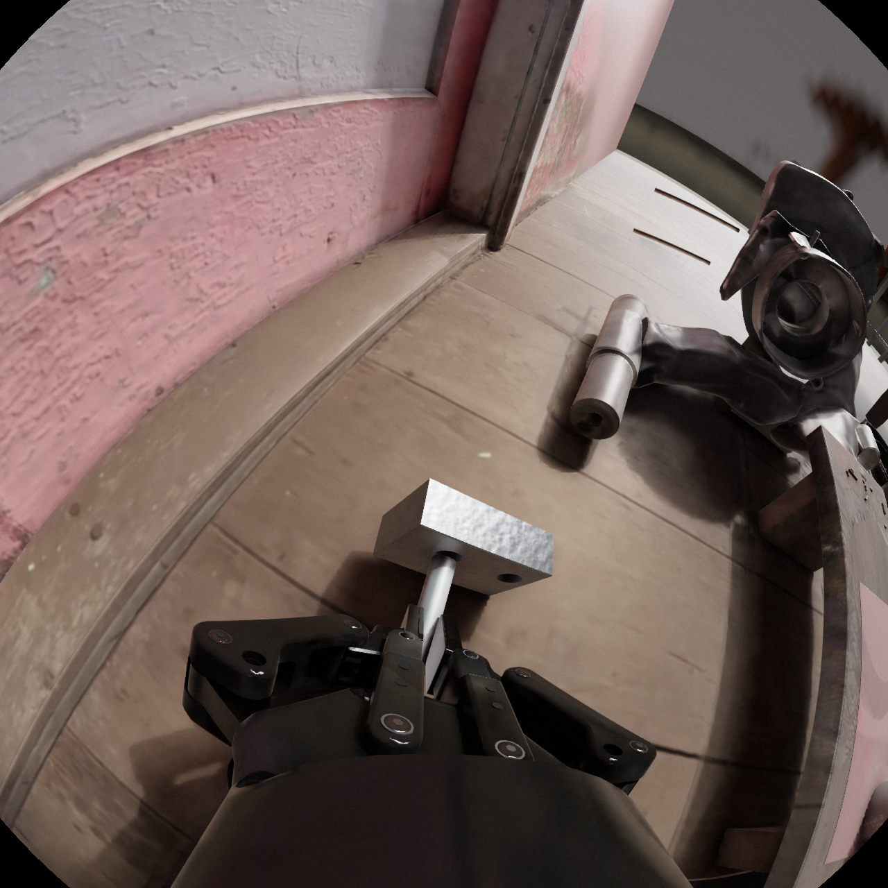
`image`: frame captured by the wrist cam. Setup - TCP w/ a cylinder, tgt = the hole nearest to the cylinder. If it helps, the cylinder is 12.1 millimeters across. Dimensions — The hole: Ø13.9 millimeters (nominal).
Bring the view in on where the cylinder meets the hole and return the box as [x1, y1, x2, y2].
[380, 540, 530, 690]
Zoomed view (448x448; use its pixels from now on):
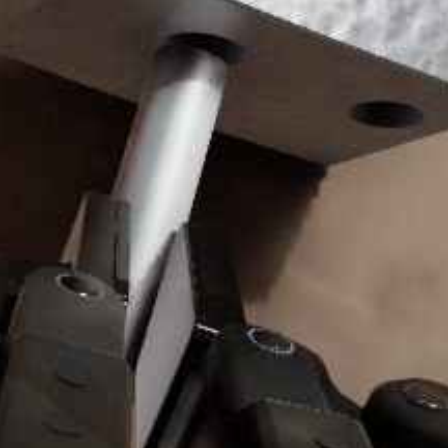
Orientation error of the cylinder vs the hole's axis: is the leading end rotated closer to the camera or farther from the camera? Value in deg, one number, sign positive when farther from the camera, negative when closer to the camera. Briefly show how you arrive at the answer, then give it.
If it were straight, the cylinder would be seen about 69° from end-on
It's seen about 69° from end-on
Its back end leans 69 - 69 = 0°
Final answer: 0
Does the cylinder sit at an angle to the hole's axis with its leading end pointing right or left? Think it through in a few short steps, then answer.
Leading end at [192, 59]
30 mm back along its center line: [142, 231]
If it were straight, that would be at [163, 235]
The difference has a component of 20.7 px left
At about 6.6 px/mm, that's 20.7 / 6.6 = 3.1 mm
Its back end leans asin(3.1 / 30) = 6° that way, so its leading end points right
Final answer: Right
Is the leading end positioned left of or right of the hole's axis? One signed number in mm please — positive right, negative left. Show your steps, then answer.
Leading end at [192, 59], hole at [204, 49]
Gap along the axis ≈ 2.1 mm
Pushed straight in, it lands at [194, 47]
Its miss has a component of 10.0 px left
Scale that way ≈ 6.16 px/mm
Offset = 10.0 / 6.16 = 1.6 mm
Final answer: -1.6
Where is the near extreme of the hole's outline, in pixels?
[206, 33]
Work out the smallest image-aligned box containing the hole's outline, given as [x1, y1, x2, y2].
[161, 32, 246, 66]
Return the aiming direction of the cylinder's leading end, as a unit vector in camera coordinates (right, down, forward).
[0.25, -0.76, 0.60]
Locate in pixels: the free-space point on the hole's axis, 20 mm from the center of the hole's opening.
[185, 164]
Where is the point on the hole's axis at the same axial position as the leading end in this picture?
[202, 61]
